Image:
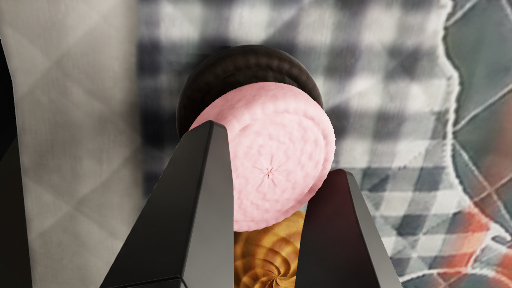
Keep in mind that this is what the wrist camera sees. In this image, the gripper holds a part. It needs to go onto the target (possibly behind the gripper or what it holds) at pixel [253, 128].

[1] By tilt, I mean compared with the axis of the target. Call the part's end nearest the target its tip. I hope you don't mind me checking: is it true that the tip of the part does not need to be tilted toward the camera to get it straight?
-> Yes
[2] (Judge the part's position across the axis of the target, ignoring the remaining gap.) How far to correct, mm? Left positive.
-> -2.2 mm
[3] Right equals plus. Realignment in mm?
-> 2.2 mm
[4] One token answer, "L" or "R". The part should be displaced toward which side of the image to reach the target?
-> R
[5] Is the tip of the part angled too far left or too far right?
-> Too far left
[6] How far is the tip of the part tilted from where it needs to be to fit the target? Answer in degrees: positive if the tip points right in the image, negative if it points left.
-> -15°
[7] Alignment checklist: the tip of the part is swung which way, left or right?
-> left
